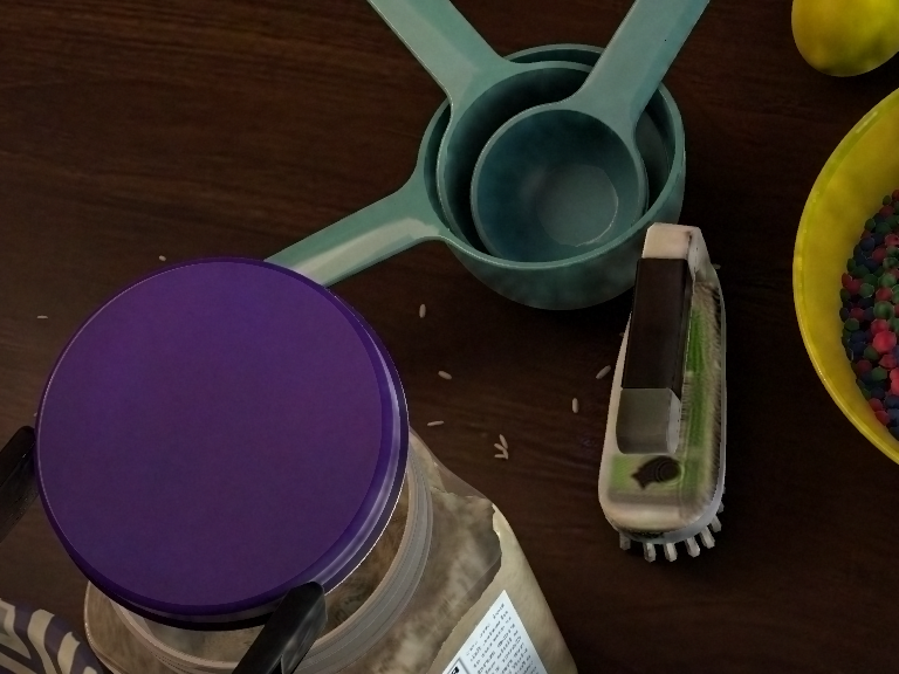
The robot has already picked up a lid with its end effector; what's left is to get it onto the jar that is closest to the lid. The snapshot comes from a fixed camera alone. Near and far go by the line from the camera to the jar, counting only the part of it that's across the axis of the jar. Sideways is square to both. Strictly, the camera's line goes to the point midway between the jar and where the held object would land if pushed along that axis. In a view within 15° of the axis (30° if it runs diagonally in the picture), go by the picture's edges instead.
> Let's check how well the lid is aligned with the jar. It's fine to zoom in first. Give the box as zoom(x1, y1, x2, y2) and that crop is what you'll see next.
zoom(0, 114, 560, 674)
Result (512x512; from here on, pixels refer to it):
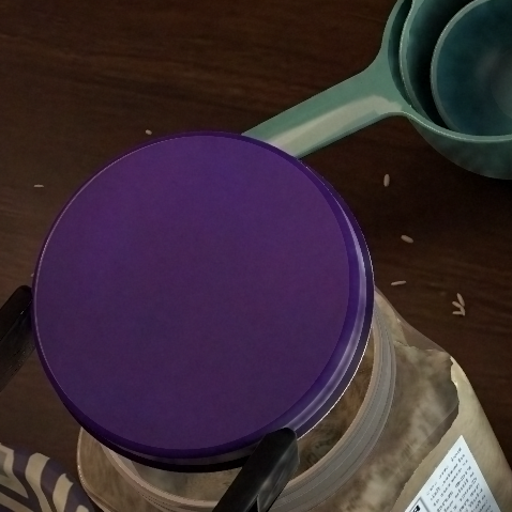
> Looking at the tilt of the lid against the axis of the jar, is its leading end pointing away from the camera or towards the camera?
away
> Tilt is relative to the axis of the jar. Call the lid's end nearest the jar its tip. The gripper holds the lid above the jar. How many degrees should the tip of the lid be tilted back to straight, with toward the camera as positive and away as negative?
+13°
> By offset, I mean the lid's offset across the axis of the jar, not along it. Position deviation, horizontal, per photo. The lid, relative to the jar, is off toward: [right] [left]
Right
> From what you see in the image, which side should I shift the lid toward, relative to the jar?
The left
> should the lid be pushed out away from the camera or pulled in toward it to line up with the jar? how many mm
pulled in toward the camera, 3 mm
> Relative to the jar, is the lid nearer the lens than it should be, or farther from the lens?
Farther
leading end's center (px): [205, 302]
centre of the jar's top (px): [234, 364]
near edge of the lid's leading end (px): [303, 436]
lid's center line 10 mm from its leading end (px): [195, 293]
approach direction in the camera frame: [0.22, 0.49, 0.84]
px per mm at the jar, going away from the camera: 3.0
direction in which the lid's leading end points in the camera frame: [0.15, 0.29, 0.95]
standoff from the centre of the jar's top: 32 mm
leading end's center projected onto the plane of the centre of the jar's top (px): [239, 351]
